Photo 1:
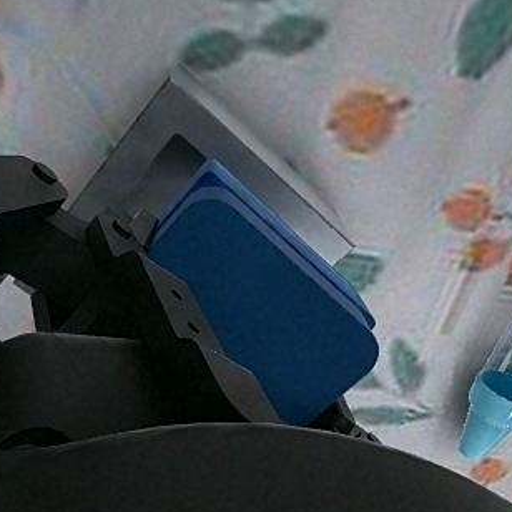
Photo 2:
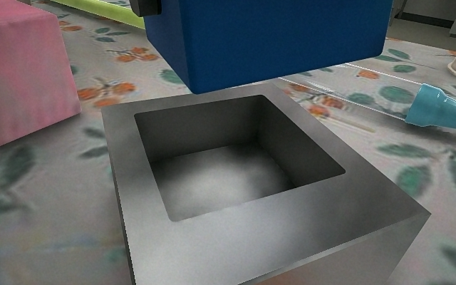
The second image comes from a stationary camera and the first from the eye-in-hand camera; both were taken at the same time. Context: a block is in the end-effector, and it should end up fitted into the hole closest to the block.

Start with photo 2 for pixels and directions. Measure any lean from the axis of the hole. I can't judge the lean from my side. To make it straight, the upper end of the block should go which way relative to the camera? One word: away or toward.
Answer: toward
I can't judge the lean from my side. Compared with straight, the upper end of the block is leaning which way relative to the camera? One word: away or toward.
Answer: away
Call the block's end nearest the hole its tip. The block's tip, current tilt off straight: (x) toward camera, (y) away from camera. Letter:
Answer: x
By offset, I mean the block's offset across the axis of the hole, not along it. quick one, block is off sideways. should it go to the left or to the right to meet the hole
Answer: to the left
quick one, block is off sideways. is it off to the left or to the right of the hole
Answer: to the right
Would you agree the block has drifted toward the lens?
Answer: No
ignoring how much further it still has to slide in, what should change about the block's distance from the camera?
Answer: make it closer
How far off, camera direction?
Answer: 11.6 mm too far from the camera.
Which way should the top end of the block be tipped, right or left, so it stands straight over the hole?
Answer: It should be tipped right.
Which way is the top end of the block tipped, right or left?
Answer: It's tipped left.
